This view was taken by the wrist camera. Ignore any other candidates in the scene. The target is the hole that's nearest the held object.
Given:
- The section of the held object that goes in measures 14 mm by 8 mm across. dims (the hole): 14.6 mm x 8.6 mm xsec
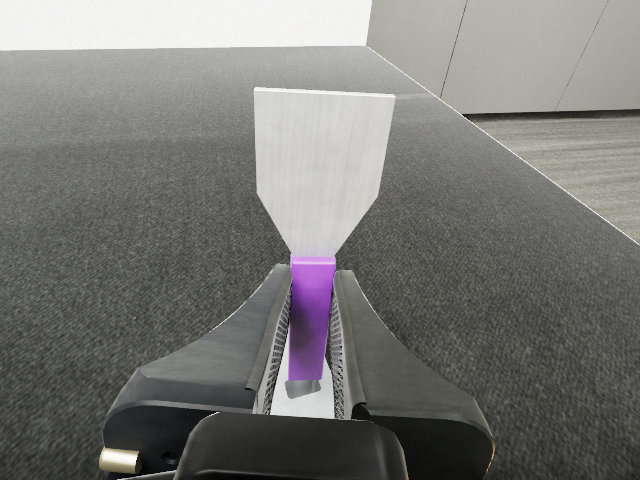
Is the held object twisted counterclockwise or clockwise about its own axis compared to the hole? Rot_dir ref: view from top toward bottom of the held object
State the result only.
Clockwise

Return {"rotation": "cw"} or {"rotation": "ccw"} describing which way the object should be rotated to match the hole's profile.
{"rotation": "ccw"}

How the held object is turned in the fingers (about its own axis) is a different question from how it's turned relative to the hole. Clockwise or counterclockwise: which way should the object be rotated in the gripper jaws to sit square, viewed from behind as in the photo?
Clockwise

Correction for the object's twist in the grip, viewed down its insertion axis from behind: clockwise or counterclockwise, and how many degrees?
Clockwise 6°

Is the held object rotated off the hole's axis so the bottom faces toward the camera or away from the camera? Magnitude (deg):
5 degrees toward

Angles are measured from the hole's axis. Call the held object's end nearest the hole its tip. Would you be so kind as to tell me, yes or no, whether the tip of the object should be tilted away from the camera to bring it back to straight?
Yes
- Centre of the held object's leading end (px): (304, 373)
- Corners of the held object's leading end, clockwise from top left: (287, 365), (320, 364), (322, 381), (287, 382)
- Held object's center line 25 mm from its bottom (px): (307, 332)
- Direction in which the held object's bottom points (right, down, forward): [-0.07, 0.80, 0.59]
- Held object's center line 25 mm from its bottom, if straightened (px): (307, 337)
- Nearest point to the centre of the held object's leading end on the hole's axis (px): (303, 372)
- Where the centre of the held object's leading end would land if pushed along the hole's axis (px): (303, 386)
